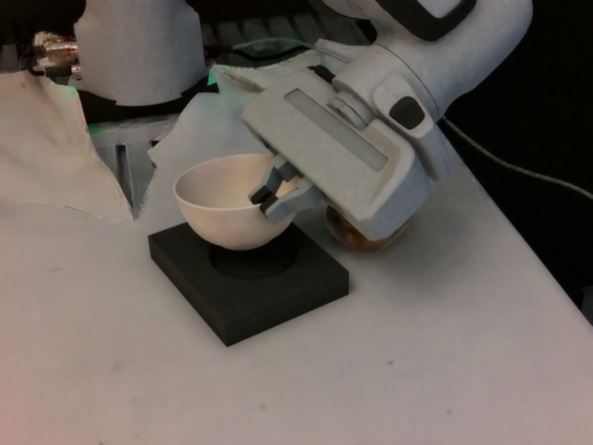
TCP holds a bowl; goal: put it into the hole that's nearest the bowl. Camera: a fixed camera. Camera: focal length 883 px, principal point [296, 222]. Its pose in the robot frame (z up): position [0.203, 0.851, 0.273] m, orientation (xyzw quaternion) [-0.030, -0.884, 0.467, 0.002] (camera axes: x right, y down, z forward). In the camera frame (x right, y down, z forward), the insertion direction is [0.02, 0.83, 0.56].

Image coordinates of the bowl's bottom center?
[245, 236]
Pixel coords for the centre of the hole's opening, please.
[253, 252]
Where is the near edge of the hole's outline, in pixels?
[255, 279]
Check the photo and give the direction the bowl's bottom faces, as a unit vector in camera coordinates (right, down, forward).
[0.08, 0.88, 0.46]
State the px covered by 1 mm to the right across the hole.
1.1
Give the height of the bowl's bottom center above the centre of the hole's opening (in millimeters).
11
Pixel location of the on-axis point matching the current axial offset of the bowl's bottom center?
[252, 243]
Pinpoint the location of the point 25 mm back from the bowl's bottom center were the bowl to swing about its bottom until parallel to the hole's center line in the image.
[243, 214]
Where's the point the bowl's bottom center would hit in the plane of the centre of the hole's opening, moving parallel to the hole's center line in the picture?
[245, 245]
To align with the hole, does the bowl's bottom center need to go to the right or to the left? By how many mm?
7 mm right
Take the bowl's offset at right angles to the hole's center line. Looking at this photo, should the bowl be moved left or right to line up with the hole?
It should be moved right.
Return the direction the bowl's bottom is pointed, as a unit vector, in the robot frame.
[-0.05, 0.12, -0.99]
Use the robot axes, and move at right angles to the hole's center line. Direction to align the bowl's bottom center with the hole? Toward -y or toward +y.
+y
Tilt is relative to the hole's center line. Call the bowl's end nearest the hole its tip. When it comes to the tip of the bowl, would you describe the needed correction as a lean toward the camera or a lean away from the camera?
Away
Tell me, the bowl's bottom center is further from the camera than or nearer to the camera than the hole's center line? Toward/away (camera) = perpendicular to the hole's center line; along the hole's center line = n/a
Further
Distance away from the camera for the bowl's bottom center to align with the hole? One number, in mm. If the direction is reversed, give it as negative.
-12
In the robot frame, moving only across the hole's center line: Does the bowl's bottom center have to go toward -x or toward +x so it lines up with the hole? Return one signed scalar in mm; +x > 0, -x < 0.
-7
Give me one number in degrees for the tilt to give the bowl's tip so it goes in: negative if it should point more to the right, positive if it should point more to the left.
+3°
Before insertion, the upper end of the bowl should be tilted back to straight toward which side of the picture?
Right
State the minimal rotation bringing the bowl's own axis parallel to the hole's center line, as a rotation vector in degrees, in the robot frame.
[-7, -3, 0]
